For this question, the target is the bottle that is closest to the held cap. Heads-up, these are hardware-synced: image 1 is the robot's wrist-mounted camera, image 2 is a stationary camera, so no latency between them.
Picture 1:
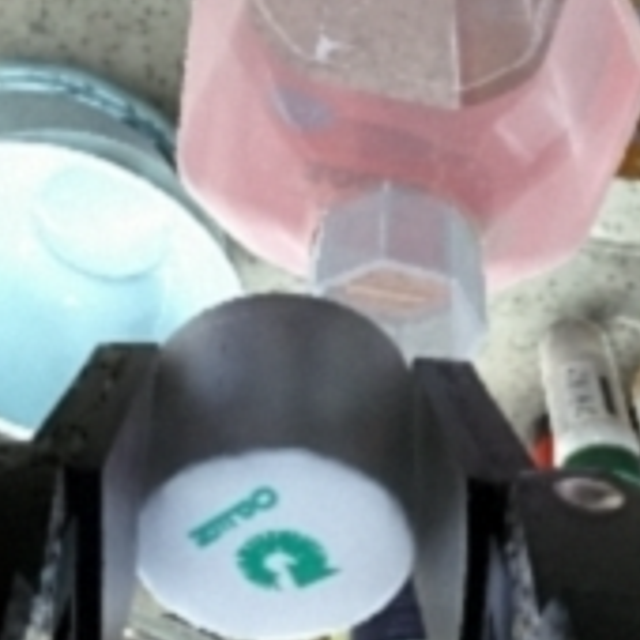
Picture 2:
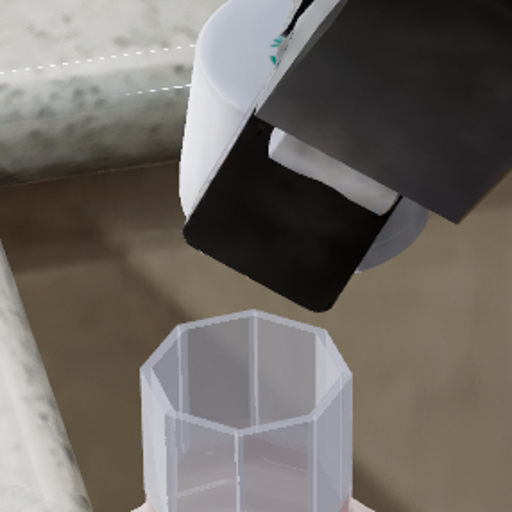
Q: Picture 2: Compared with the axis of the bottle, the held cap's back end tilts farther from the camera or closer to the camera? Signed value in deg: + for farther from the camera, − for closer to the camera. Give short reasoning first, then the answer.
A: If it were straight, the held cap would be seen about 56° from end-on
It's seen about 49° from end-on
Its back end leans 56 - 49 = 7° closer to the camera, so its leading end points farther from the camera
=> -7
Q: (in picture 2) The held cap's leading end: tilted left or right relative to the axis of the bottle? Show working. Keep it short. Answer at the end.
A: Leading end at (306, 193)
10 mm back along its center line: (309, 133)
If it were straight, that would be at (305, 128)
The difference has a component of 3.7 px right
At about 7.89 px/mm, that's 3.7 / 7.89 = 0.5 mm
Its back end leans asin(0.5 / 10) = 3° that way, so its leading end points left
=> Left
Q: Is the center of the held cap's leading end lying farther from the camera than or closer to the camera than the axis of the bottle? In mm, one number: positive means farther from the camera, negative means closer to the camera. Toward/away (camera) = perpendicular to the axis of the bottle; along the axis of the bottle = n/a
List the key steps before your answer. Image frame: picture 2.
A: Picture 2: leading end at (306, 193), bottle at (246, 371)
Picture 1: leading end at (280, 399), bottle at (390, 335)
Let g be the gap along the axis, d the offset away from picture 2's camera, and s the offset to the right in picture 2
s ≈ 7.9 mm
In picture 2 it looks 22.6 mm out along the axis: 0.8 g + 0.6 d - 0.01 s = 22.6
In picture 1 it looks -13.0 mm across the axis (right is positive): -0.98 d - 0.19 s = -13.0
Solving: g = 19.5 mm, d = 11.7 mm
=> 11.7
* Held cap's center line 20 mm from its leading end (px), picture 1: (275, 528)
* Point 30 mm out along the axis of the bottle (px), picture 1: (381, 506)
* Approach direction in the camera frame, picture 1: [0.10, -0.56, 0.82]
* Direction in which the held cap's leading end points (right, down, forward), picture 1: [0.00, -0.50, 0.87]
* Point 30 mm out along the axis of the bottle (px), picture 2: (243, 177)
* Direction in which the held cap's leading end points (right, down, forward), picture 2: [-0.03, 0.68, 0.73]
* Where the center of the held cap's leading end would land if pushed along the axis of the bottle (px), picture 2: (306, 317)
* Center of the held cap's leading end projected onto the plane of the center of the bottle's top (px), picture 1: (298, 300)
